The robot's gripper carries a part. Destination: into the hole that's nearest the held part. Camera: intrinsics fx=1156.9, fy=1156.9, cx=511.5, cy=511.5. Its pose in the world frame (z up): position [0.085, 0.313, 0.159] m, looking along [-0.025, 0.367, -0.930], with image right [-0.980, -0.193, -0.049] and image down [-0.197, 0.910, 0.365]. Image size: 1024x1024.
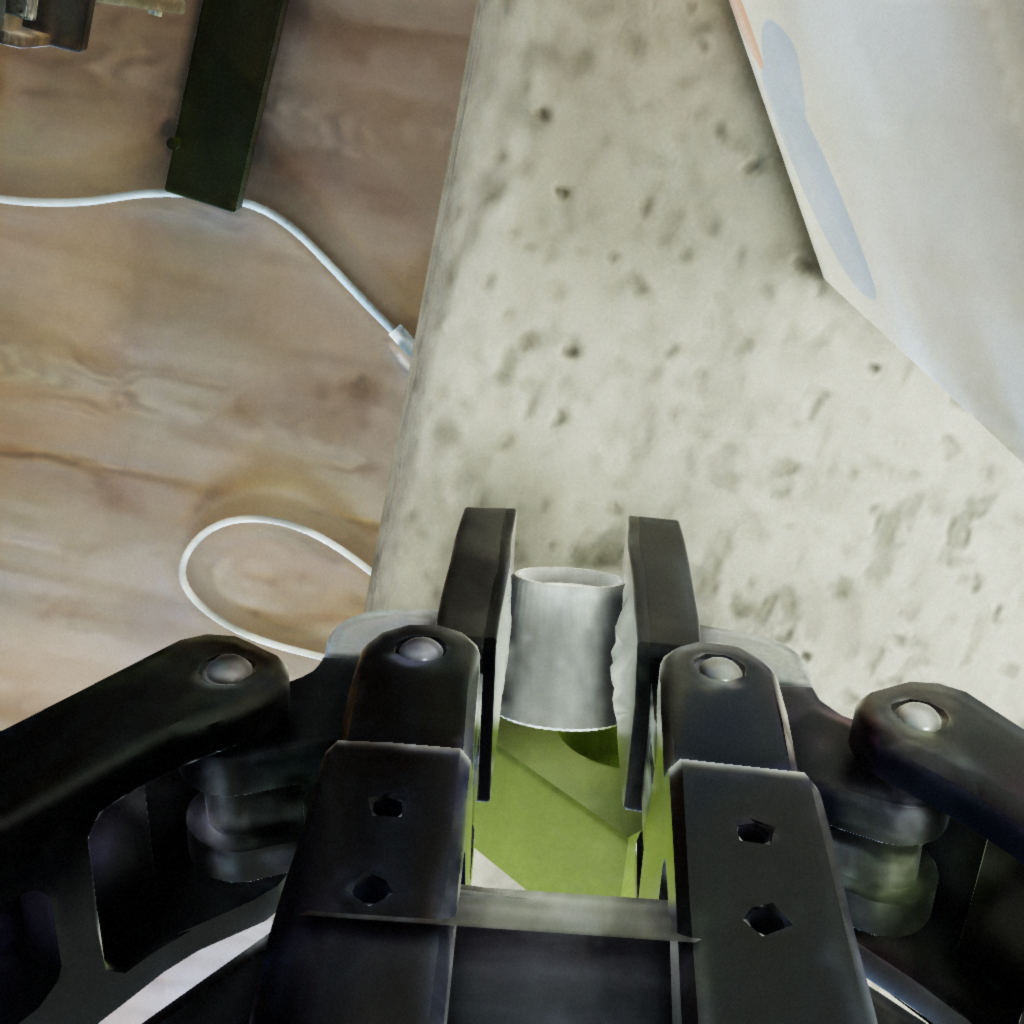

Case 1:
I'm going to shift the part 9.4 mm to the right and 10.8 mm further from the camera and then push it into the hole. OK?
No. Tilt the part's rear end 3° to the right and 15° nearer to the camera, pivoting on its leading end. Then make that move, and slide it straight in.

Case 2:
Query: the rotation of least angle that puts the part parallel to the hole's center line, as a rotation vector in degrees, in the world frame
[-15, -2, -2]

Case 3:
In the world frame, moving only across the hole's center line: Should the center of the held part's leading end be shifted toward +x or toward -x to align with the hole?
-x

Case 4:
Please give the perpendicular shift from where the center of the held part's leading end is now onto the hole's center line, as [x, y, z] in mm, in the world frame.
[-10.2, -1.2, -10.0]

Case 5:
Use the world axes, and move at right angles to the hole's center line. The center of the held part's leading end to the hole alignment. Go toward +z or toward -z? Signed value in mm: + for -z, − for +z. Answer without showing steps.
+10.0

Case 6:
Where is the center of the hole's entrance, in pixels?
[628, 729]

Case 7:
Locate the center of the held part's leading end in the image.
[559, 712]

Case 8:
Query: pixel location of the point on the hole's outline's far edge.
[630, 693]

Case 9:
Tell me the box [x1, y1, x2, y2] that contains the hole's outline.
[556, 693, 699, 770]

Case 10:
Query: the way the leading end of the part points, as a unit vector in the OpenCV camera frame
[-0.06, 0.99, 0.12]

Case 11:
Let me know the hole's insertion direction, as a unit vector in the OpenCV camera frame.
[-0.08, 0.93, 0.37]

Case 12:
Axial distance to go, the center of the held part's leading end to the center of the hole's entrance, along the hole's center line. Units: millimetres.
7.9 mm

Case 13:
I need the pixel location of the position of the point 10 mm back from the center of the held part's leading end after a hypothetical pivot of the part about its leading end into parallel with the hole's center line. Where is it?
[566, 644]

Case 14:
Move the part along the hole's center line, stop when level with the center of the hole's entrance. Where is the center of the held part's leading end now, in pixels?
[554, 763]
